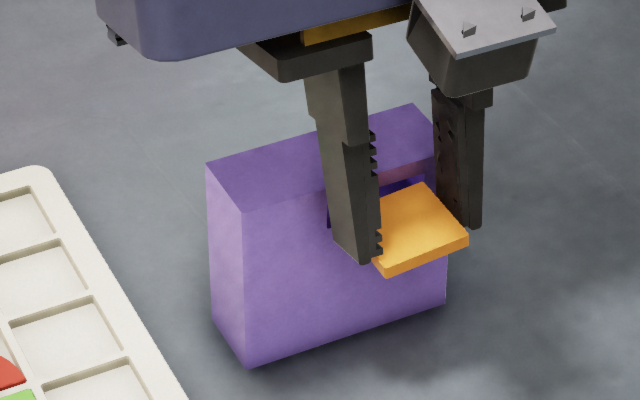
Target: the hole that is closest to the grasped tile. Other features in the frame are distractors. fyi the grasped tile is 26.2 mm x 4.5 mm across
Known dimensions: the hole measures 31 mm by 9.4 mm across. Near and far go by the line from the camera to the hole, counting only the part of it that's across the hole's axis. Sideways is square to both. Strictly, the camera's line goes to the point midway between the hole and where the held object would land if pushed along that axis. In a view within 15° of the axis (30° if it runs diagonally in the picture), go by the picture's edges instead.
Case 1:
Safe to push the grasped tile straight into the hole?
Not yet. Roll the grasped tile 5 degrees clockwise, as seen from its tail end. Then guide it straight in.
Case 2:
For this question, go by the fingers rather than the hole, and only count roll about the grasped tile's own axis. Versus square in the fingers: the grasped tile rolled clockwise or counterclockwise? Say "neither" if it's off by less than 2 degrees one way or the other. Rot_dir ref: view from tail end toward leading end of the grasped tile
counterclockwise
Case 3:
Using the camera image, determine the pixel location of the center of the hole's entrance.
x=375, y=201
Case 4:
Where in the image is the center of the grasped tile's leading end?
x=382, y=202
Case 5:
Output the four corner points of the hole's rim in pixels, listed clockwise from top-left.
x=326, y=203, x=424, y=173, x=423, y=199, x=326, y=229
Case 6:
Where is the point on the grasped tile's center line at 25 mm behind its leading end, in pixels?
x=425, y=254
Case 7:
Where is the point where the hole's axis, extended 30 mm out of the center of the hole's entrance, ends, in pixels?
x=427, y=262
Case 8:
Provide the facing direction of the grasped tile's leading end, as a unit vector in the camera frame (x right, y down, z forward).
[-0.45, -0.57, 0.69]
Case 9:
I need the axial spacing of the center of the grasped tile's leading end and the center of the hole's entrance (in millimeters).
3.3 mm
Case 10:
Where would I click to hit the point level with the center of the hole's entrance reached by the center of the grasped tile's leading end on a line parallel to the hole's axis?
x=377, y=195
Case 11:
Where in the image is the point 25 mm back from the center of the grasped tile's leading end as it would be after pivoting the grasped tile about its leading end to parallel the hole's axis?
x=425, y=253
